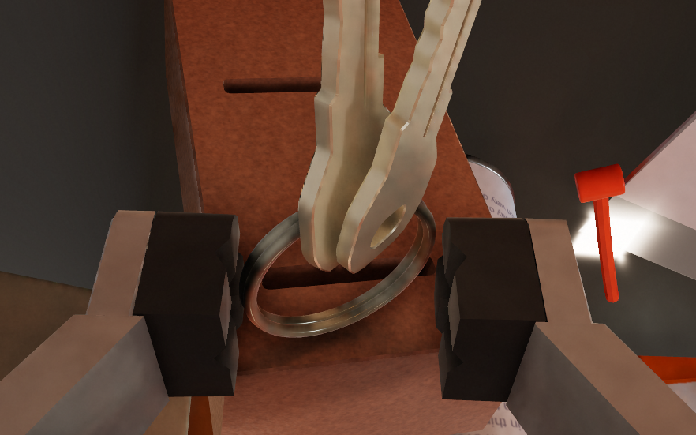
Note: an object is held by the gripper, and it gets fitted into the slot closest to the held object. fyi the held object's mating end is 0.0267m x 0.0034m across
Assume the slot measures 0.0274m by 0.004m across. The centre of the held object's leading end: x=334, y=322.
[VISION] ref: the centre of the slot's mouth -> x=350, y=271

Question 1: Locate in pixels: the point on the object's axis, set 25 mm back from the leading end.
x=345, y=204
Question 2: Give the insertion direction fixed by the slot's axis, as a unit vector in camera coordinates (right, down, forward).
[-0.16, 0.61, 0.77]
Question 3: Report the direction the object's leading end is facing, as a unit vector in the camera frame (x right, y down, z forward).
[-0.06, 0.62, 0.78]
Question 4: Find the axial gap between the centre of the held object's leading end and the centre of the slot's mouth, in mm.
2.0
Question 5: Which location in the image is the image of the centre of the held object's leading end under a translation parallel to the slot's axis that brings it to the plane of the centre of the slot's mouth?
x=332, y=329
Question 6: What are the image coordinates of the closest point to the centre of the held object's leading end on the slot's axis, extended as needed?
x=352, y=263
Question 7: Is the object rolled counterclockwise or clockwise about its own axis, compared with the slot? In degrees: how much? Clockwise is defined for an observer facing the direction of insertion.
12° counterclockwise
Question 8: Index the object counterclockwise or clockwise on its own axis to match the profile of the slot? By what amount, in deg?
12° clockwise
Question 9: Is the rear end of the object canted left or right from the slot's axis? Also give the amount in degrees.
6° left
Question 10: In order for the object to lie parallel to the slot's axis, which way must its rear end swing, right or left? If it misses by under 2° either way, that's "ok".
Right
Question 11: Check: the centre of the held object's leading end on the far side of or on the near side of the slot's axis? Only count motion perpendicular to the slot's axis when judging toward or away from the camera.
Near side
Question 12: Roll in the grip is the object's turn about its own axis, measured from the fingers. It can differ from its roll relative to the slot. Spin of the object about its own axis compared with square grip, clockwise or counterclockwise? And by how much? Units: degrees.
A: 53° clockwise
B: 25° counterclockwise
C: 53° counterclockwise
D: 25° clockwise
B
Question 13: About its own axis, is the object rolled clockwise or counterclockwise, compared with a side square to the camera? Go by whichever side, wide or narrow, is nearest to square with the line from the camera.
Counterclockwise
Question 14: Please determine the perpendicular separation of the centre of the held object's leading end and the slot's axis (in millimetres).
11.1
